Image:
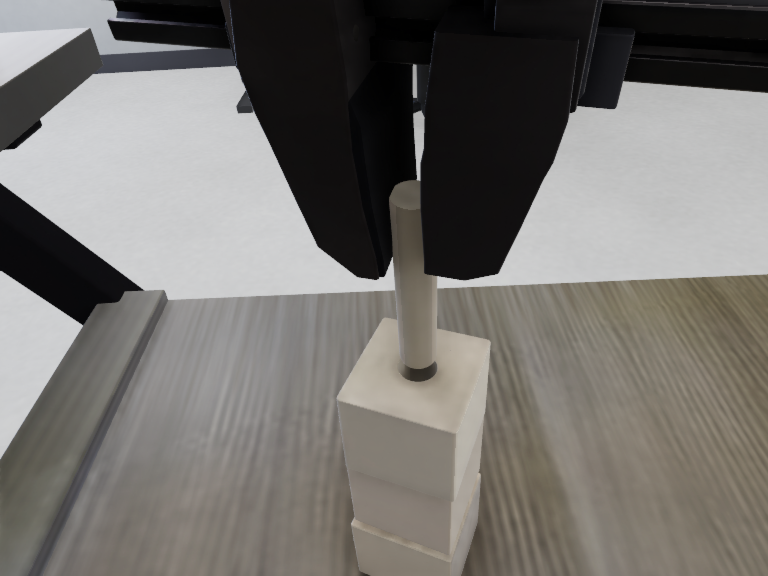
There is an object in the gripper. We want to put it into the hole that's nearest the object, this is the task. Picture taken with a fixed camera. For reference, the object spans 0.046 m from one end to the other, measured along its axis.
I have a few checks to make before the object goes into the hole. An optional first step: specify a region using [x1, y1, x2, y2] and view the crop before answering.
[320, 250, 520, 450]
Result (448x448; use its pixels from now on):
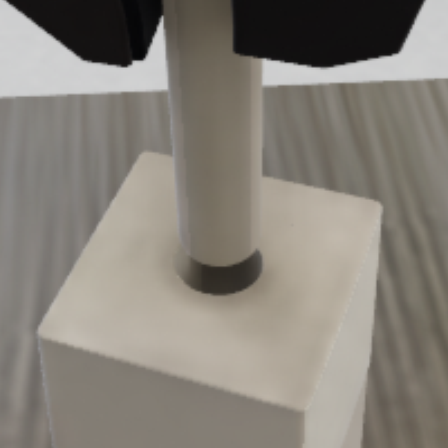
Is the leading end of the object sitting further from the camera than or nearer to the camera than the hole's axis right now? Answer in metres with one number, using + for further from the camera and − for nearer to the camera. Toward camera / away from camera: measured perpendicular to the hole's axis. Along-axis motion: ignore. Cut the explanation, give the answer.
0.000
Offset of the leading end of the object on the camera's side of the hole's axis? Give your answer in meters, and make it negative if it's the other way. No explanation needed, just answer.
0.000
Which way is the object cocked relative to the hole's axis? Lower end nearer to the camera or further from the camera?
Further
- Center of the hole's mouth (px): x=218, y=261
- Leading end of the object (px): x=220, y=234
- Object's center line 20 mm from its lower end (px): x=215, y=104
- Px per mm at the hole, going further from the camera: 6.8
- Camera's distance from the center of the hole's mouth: 13.6 cm
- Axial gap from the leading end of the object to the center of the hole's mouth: 0.004 m
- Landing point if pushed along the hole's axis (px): x=220, y=263
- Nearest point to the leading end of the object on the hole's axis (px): x=217, y=232
